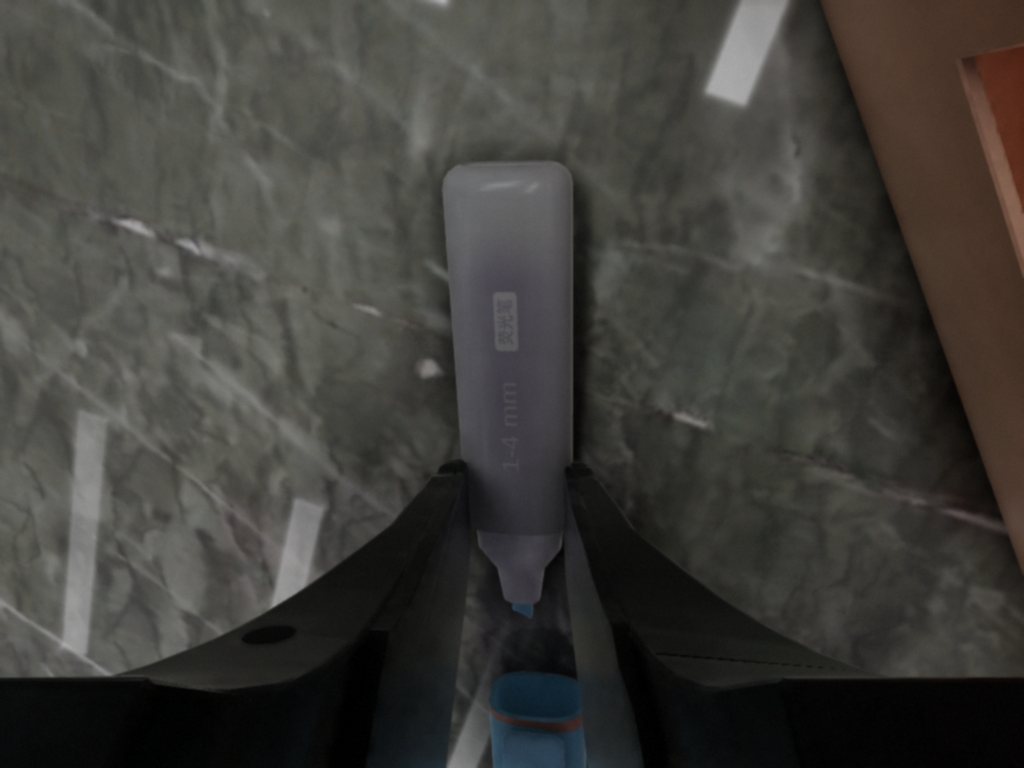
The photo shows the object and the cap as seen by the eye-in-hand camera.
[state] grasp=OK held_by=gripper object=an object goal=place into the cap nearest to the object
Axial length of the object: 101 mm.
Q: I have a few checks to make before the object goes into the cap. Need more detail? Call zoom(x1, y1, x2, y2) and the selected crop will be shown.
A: zoom(320, 440, 640, 760)
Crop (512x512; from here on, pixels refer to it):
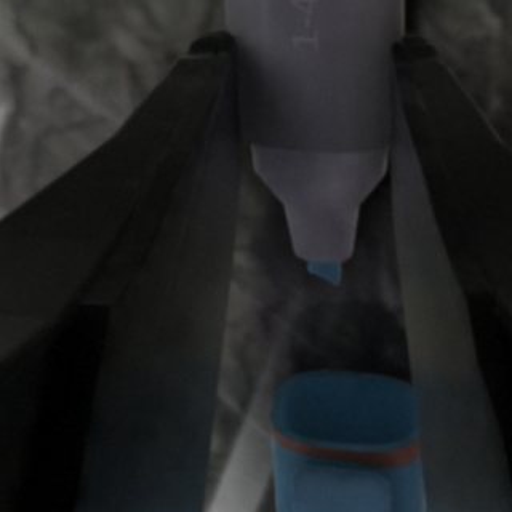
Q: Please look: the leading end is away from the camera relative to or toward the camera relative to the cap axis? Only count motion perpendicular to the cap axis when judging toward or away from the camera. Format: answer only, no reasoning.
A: away
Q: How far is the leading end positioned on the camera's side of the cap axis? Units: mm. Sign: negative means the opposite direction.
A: -3
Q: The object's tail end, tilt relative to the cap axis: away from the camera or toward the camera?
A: toward
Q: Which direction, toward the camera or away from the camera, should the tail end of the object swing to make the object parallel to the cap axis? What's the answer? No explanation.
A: away
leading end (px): (331, 281)
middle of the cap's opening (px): (348, 409)
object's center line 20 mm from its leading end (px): (327, 168)
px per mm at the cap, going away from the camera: 5.1
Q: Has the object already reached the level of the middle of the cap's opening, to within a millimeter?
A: no
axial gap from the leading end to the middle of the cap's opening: 21 mm
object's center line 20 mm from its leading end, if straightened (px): (326, 163)
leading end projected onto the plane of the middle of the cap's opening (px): (335, 393)
